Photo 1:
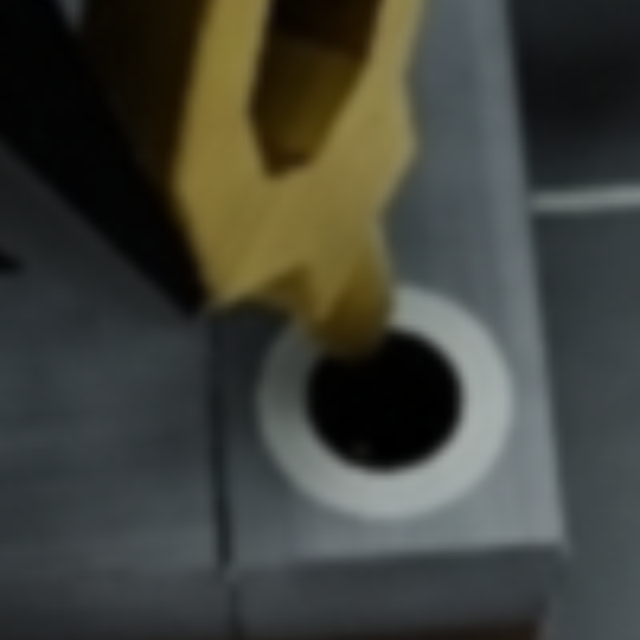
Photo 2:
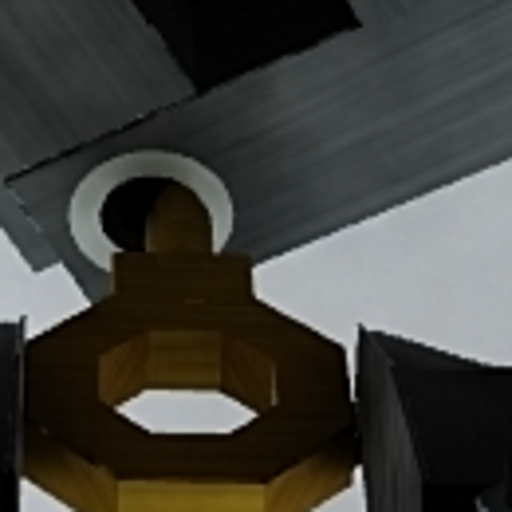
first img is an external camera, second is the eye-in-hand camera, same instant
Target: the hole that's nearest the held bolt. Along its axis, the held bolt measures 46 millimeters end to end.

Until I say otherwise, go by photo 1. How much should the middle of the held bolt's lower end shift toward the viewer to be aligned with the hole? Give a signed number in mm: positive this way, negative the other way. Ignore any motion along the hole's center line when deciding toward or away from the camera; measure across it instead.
3.4
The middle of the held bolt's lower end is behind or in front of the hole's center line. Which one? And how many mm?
behind, 3.4 mm
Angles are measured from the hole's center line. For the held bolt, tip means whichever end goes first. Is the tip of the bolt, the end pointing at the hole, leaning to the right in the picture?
Yes
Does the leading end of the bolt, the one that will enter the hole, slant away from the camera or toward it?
toward
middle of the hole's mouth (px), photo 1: (384, 399)
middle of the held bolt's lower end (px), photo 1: (352, 335)
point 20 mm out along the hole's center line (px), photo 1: (388, 241)
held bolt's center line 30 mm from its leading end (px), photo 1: (274, 38)
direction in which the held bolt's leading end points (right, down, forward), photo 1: [0.06, 0.36, 0.93]
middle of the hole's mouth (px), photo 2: (151, 216)
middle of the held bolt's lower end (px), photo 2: (177, 199)
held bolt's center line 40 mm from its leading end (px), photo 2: (188, 468)
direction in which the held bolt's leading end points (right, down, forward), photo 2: [0.04, -0.39, 0.92]
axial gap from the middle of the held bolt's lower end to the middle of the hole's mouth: 1.6 mm
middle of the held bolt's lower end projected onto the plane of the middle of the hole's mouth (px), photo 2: (176, 189)
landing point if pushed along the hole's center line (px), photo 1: (352, 346)
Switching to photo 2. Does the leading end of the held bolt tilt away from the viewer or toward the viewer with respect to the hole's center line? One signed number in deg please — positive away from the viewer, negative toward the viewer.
7
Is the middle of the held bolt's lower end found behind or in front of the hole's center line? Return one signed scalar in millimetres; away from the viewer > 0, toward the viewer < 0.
-3.1
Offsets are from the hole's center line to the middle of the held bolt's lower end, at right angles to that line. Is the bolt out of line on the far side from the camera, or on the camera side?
On the camera side, 3.1 mm.
